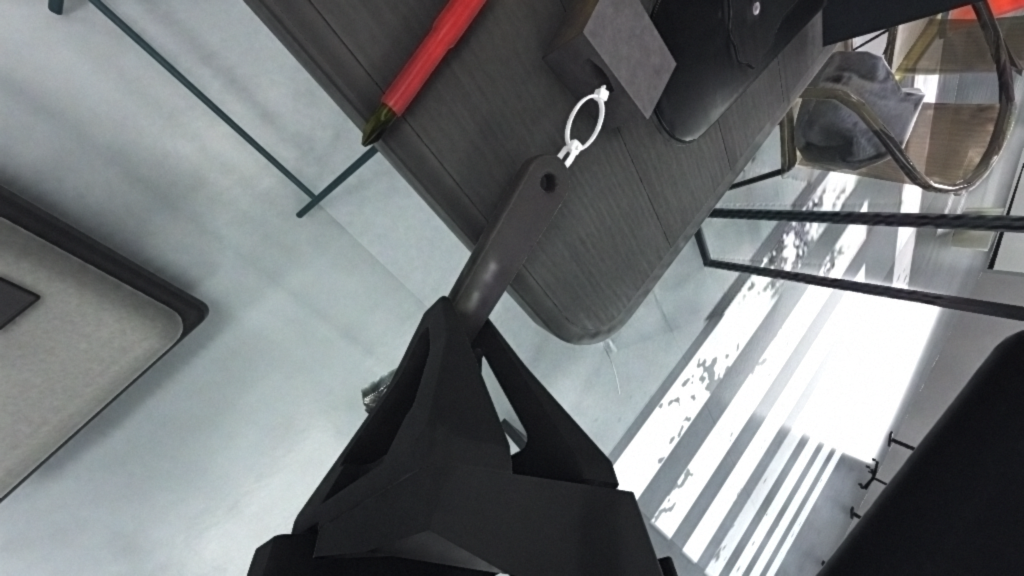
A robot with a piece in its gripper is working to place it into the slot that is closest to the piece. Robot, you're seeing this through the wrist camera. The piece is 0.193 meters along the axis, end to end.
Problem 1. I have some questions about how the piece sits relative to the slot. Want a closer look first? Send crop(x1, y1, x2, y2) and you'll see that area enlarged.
crop(500, 0, 700, 200)
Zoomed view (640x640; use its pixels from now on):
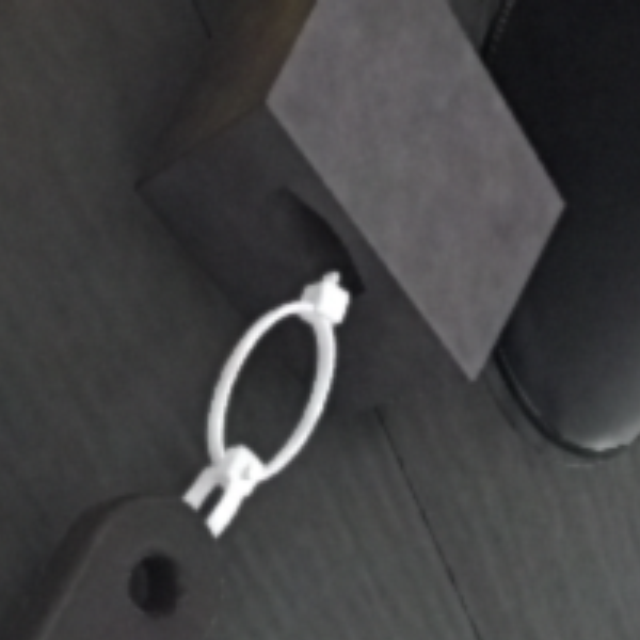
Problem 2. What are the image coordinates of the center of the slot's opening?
(316, 245)
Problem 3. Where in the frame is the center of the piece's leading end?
(337, 281)
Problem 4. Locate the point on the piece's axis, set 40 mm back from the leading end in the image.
(177, 551)
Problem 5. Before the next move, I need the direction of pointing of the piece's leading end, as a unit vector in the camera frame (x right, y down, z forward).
[0.51, -0.86, -0.05]
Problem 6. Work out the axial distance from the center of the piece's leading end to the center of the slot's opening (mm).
2.8 mm
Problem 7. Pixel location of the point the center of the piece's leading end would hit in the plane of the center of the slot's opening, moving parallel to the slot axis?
(347, 262)
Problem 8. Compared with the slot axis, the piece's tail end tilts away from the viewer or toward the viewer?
Away
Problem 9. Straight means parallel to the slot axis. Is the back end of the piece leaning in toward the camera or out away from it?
away
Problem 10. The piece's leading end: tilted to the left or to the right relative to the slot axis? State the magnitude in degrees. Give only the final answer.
Right, 3°
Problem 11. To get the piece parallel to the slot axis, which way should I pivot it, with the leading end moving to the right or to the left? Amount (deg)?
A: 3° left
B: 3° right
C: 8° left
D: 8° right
A
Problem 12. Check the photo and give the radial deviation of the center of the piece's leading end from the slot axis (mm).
4.6 mm
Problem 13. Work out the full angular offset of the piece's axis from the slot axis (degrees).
6°
